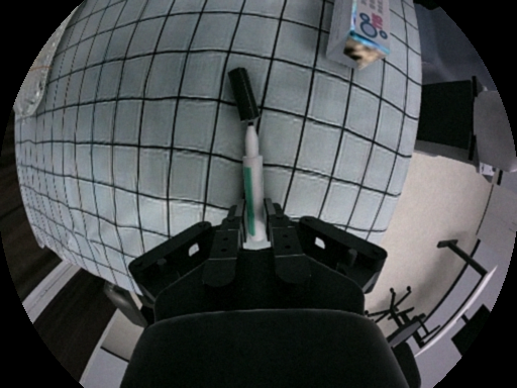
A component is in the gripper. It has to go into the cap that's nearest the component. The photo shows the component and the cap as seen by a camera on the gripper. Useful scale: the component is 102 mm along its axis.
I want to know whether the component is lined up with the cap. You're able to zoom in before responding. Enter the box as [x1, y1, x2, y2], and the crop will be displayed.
[190, 80, 300, 190]
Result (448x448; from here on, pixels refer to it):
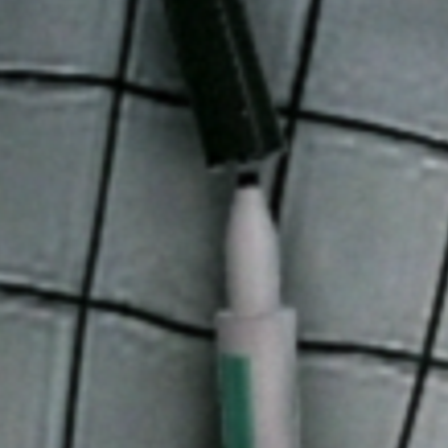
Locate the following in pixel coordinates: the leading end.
x=247, y=171
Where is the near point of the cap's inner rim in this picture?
x=246, y=158
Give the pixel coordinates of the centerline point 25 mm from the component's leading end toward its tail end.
x=254, y=300
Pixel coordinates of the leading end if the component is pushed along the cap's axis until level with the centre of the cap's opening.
x=244, y=161
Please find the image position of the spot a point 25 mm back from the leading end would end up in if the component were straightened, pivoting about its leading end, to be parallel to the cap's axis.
x=280, y=296
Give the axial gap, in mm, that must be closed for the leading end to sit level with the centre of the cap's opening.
2.0 mm
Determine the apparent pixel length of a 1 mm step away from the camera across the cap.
0.4
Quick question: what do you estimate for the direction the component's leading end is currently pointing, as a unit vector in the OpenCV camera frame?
[-0.05, -0.94, -0.34]
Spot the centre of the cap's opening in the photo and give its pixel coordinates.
x=247, y=160
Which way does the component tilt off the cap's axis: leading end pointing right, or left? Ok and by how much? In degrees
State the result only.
12° right
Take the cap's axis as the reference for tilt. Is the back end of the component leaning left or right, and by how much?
Left, 12°
